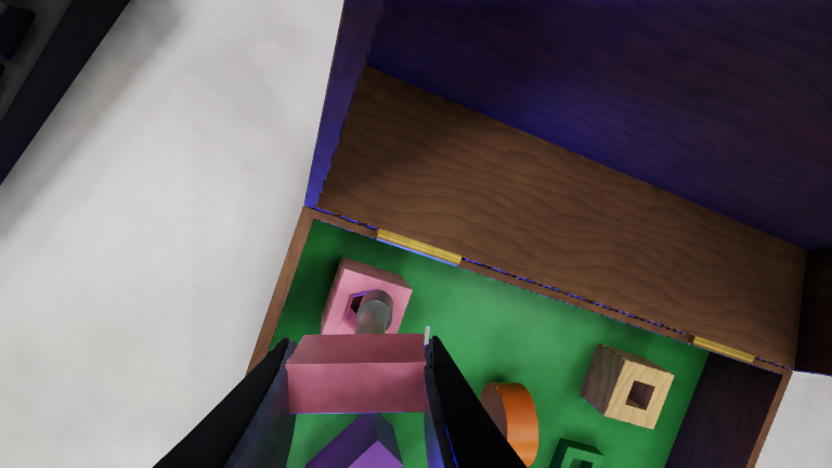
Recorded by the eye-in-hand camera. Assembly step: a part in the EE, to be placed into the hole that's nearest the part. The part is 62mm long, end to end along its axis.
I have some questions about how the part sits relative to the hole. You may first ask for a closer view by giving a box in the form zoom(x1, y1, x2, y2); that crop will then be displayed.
zoom(300, 230, 430, 360)
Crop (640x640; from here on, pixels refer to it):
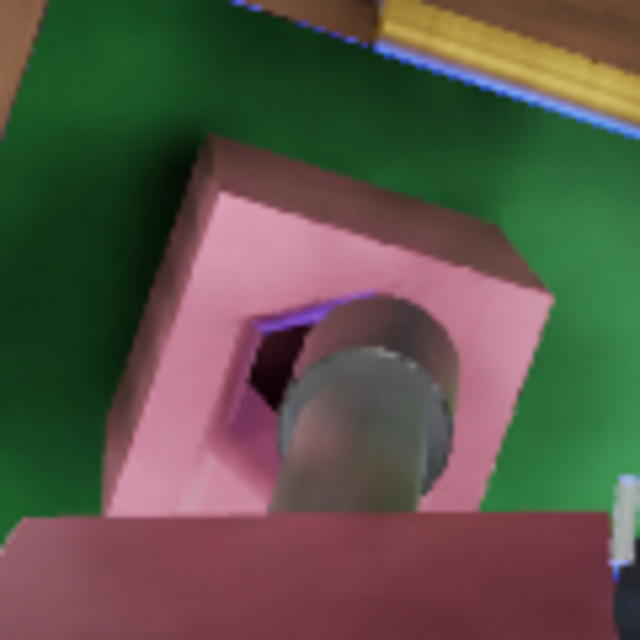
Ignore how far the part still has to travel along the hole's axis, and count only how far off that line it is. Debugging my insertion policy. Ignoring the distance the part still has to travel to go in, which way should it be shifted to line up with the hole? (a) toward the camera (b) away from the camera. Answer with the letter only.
b
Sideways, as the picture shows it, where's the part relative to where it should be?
Too far right
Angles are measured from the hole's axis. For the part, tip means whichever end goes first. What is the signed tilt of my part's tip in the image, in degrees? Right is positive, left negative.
10°
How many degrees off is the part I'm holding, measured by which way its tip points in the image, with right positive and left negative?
10°
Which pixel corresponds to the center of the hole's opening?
(331, 411)
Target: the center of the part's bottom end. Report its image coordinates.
(379, 372)
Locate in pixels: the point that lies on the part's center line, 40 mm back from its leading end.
(325, 588)
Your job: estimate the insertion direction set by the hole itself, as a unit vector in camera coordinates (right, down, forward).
[-0.19, -0.12, 0.97]
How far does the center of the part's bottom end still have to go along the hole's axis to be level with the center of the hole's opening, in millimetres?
6.0 mm
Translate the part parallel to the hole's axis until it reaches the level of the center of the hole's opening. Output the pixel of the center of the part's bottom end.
(370, 350)
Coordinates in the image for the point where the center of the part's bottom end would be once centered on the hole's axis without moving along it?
(338, 435)
